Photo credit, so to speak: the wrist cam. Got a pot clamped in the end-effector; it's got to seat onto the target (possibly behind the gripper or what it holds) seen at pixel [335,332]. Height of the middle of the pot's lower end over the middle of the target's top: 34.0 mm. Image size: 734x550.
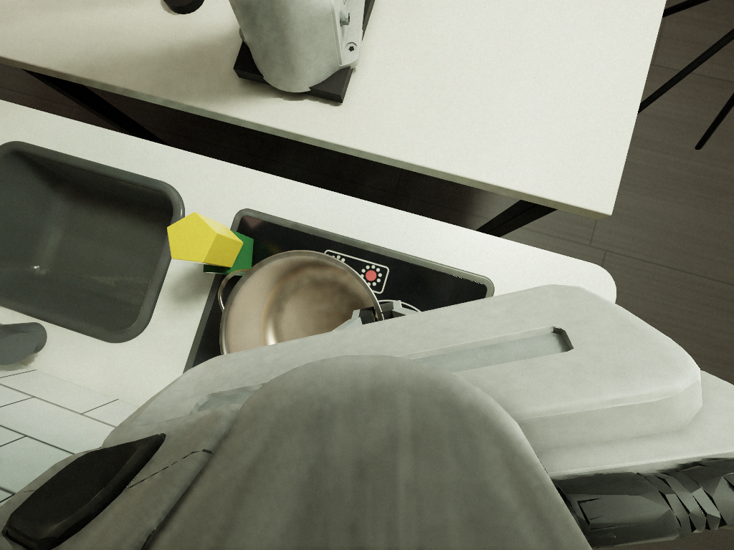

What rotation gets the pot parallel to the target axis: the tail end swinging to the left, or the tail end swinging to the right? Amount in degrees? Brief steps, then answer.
Leading end at (323, 326)
50 mm back along its center line: (300, 337)
If it were straight, that would be at (308, 334)
The difference has a component of 8.2 px to the left
At about 1.43 px/mm, that's 8.2 / 1.43 = 5.7 mm
Its tail end leans asin(5.7 / 50) = 7° that way, so its leading end points to the right
Final answer: 7° right
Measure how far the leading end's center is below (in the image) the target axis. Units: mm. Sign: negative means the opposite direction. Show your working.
Leading end at (323, 326), target at (335, 332)
Gap along the axis ≈ 34.0 mm
Pushed straight on, it lands at (331, 322)
Its miss has a component of 10.3 px toward the top of the picture
Scale that way ≈ 1.01 px/mm
Offset = 10.3 / 1.01 = 10.2 mm
Final answer: -10.2
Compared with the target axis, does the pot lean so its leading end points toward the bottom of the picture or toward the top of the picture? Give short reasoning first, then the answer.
Leading end at (323, 326)
50 mm back along its center line: (300, 337)
If it were straight, that would be at (308, 334)
The difference has a component of 2.9 px toward the bottom of the picture
At about 1.47 px/mm, that's 2.9 / 1.47 = 2.0 mm
Its tail end leans asin(2.0 / 50) = 2° that way, so its leading end points toward the top of the picture
Final answer: up
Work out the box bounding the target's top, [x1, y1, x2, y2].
[188, 214, 488, 463]
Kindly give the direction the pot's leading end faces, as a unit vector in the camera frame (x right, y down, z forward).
[0.17, 0.03, 0.99]
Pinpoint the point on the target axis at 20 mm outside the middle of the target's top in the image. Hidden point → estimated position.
(331, 335)
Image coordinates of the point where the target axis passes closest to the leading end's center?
(328, 337)
